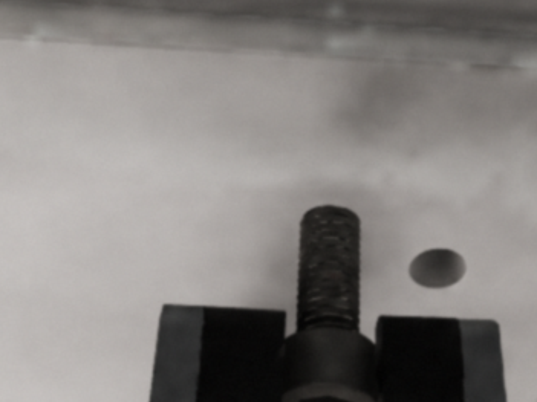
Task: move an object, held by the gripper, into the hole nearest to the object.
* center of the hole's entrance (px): [438, 269]
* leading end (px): [330, 220]
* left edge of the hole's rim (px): [409, 270]
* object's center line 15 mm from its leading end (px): [328, 315]
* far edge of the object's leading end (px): [332, 237]
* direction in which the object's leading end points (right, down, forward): [-0.03, -0.81, 0.58]
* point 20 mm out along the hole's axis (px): [446, 370]
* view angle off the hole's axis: 47°
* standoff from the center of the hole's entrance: 9.9 mm
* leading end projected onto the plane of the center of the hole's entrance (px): [330, 172]
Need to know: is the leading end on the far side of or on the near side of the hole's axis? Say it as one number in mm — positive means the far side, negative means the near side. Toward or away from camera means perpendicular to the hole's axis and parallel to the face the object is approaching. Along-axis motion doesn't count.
-21.3
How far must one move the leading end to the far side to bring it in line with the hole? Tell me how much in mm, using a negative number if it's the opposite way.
+21.3
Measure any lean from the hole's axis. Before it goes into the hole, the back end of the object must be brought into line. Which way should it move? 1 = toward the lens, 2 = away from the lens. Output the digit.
1
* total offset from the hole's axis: 26.3 mm
